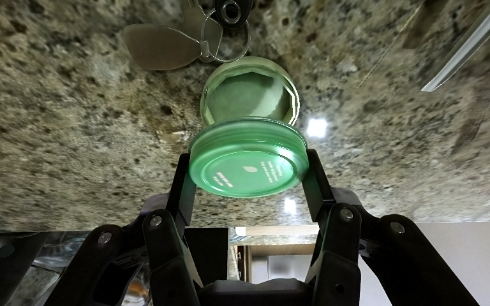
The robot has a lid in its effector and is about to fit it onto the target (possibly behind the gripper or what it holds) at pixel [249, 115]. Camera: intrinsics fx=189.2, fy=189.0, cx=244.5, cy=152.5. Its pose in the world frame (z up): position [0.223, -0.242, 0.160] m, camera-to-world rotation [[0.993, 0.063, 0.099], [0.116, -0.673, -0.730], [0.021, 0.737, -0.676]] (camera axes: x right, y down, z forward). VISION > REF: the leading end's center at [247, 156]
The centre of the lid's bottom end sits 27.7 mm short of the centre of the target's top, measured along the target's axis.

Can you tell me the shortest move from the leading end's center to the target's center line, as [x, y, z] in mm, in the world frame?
[0.7, 11.7, 0.0]
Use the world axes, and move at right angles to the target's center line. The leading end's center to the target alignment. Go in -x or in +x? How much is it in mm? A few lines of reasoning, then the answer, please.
Move right ≈ 2.7 mm, along [0.99, 0.17, 0.00]
Move away from the camera ≈ -11.4 mm, along [0.17, -0.99, 0.00]
x: 2.7 × 0.99 + -11.4 × 0.17 = 0.7 mm
Answer: 0.7 mm +x
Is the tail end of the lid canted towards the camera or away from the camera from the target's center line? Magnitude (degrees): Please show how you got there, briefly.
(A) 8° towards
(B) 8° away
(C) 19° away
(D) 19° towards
If it were straight, the lid would be seen about 49° from end-on
It's seen about 57° from end-on
Its tail end leans 57 - 49 = 8° away from the camera, so its leading end points towards the camera
Answer: B
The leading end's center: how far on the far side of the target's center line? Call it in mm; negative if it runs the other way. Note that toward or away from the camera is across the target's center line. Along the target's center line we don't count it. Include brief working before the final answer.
Leading end at [247, 156], target at [249, 115]
Gap along the axis ≈ 27.7 mm
Pushed straight on, it lands at [246, 128]
Its miss has a component of 12.8 px away from the camera
Scale that way ≈ 1.12 px/mm
Offset = 12.8 / 1.12 = 11.4 mm
Answer: 11.4
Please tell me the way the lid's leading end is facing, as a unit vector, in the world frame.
[-0.03, 0.15, -0.99]
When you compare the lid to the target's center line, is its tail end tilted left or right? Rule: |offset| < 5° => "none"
none
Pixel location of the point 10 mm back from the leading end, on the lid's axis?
[248, 170]
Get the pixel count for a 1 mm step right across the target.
1.5
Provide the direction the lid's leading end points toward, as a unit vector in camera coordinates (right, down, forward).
[-0.03, -0.83, 0.56]
